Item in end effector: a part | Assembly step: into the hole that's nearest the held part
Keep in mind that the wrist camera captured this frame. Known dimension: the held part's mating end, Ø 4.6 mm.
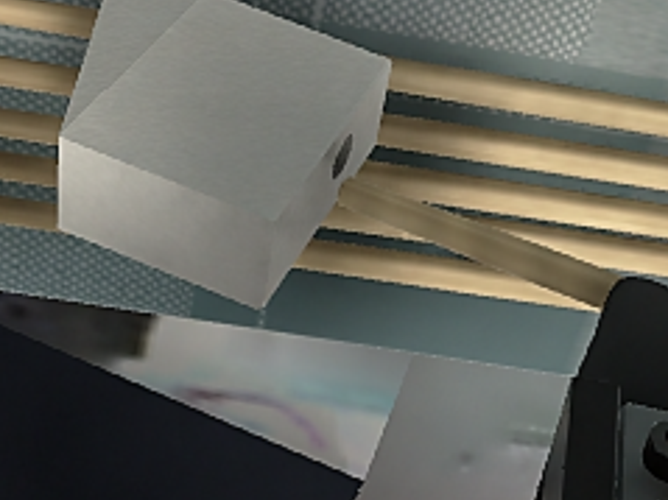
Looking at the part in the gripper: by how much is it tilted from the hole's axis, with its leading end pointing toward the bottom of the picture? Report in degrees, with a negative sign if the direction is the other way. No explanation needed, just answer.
1
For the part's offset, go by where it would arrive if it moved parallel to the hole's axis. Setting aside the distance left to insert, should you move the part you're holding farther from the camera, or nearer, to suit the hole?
Farther
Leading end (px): [341, 189]
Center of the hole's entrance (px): [342, 156]
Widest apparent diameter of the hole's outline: 48 px
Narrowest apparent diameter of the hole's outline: 11 px
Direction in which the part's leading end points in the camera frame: [-0.93, -0.33, 0.17]
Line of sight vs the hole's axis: 77 degrees
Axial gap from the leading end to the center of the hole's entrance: 2.1 mm
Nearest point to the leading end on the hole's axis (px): [357, 162]
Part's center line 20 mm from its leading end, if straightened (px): [481, 244]
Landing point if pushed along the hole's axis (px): [326, 183]
